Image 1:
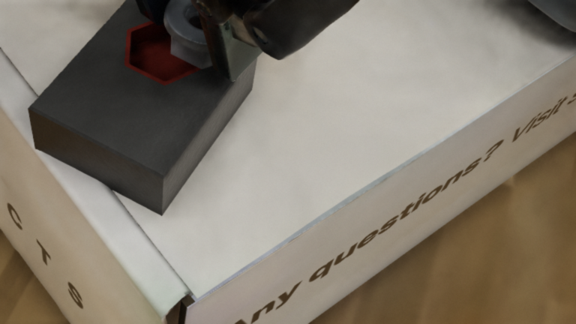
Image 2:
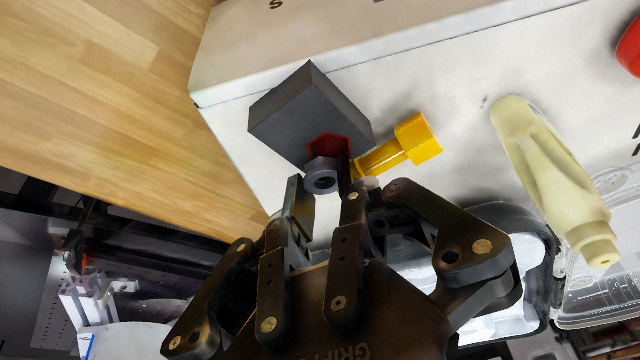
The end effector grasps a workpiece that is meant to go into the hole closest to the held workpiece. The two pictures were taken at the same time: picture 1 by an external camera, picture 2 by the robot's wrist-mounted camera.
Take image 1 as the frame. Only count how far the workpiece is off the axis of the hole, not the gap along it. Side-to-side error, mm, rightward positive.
10.6 mm

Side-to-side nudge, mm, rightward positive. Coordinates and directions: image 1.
-10.6 mm

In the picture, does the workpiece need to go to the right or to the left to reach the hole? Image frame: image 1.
It needs to go to the left.

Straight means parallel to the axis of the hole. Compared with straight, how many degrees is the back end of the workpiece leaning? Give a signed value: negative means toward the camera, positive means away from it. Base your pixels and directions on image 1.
+6.2°

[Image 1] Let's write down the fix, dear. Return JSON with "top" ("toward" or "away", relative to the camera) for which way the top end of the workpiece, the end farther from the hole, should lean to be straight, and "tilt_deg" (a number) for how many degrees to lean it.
{"top": "toward", "tilt_deg": 6.2}

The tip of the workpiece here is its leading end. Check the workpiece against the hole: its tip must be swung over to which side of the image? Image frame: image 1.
Right

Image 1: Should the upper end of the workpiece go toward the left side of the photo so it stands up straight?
Yes

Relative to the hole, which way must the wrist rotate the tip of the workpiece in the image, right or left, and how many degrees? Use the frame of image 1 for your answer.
Right, 2.7 degrees

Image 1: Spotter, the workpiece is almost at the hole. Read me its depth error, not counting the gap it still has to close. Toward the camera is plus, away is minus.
+0.8 mm

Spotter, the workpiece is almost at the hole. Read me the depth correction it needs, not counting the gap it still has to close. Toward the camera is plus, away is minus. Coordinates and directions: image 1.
-0.8 mm

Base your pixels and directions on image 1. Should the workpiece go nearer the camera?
No
